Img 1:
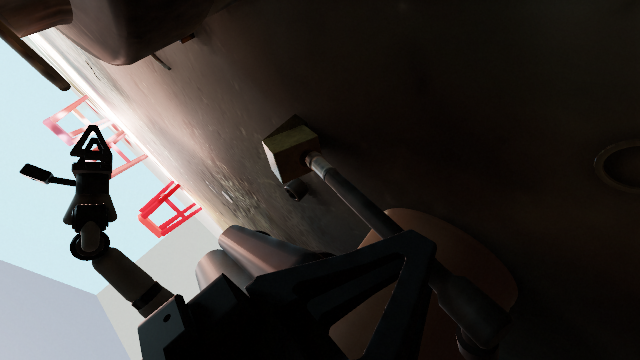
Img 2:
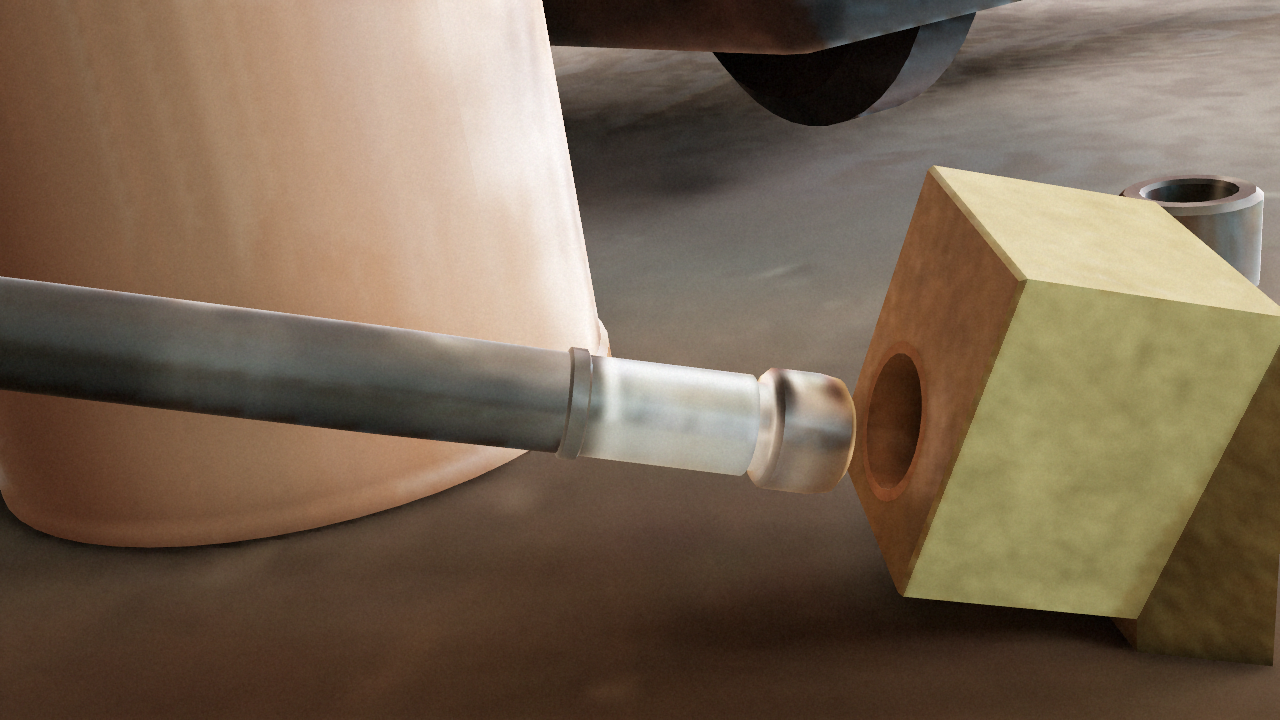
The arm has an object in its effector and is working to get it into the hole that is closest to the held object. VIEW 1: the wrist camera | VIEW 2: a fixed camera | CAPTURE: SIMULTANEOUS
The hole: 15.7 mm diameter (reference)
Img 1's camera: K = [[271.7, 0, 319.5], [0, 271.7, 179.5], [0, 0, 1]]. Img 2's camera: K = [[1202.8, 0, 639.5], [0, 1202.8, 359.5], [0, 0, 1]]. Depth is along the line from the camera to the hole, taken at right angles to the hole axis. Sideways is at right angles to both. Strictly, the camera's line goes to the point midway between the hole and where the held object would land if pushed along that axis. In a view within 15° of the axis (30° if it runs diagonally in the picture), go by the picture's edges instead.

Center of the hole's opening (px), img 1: [308, 158]
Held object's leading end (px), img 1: [312, 158]
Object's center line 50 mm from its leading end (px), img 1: [345, 189]
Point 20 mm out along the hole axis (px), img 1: [319, 169]
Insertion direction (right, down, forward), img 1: [-0.45, -0.46, 0.76]
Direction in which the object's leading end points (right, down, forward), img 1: [-0.45, -0.46, 0.77]
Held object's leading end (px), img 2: [839, 436]
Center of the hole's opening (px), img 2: [892, 420]
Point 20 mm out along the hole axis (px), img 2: [725, 400]
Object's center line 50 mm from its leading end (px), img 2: [389, 381]
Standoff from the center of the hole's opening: 7 mm
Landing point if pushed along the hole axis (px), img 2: [895, 443]
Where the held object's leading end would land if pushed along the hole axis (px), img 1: [308, 155]
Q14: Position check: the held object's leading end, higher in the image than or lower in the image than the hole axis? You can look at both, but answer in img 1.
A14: Higher
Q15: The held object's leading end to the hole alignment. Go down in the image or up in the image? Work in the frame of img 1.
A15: Down
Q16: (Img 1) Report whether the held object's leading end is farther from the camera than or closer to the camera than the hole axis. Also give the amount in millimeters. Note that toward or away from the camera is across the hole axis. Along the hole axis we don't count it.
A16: Closer, 2 mm
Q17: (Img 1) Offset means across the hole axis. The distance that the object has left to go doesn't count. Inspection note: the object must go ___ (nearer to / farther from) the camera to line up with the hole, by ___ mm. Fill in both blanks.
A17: Farther from, 2 mm
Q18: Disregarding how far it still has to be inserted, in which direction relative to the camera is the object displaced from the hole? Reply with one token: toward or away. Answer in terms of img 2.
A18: toward
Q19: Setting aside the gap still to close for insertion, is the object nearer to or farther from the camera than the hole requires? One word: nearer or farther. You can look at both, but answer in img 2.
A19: nearer
